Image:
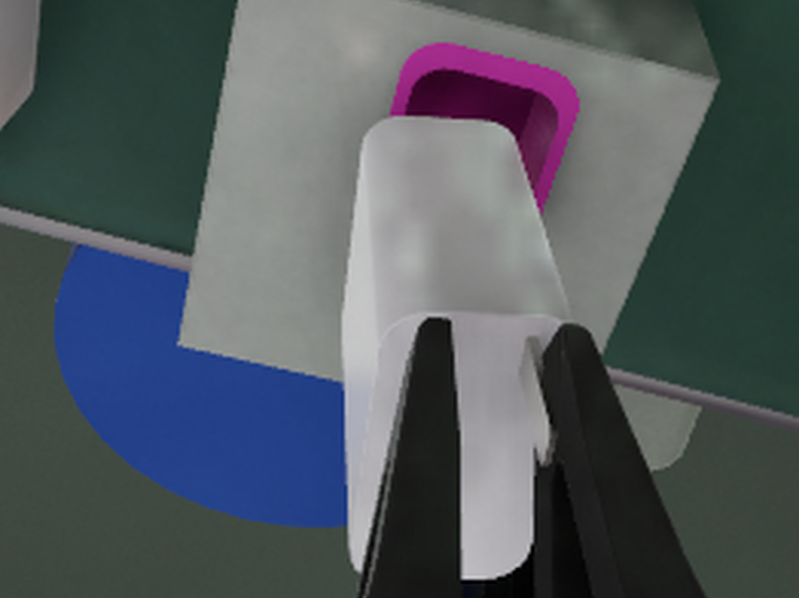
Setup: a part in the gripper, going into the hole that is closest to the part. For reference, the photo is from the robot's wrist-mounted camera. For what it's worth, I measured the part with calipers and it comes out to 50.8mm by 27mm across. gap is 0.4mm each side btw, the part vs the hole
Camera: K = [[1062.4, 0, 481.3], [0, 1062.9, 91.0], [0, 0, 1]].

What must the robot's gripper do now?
Tilt the part's tail end 10° left, pivoting on its leading end. Roll it 6° clockwise, as seen from its tail end. Shift the part 4.8 mm right and 1.0 mm closer to the camera. Then slide it straight in.
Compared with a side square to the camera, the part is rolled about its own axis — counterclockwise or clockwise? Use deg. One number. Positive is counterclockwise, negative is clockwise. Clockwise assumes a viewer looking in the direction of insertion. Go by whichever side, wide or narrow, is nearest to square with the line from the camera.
-14
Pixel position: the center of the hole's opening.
(458, 194)
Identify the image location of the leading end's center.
(426, 239)
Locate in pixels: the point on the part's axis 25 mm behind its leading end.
(440, 333)
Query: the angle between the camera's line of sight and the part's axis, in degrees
37
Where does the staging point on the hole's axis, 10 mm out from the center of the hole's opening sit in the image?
(455, 224)
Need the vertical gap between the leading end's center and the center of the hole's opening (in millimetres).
14.1
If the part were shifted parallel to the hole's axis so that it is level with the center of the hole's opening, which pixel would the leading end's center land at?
(432, 195)
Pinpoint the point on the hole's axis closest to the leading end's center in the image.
(453, 238)
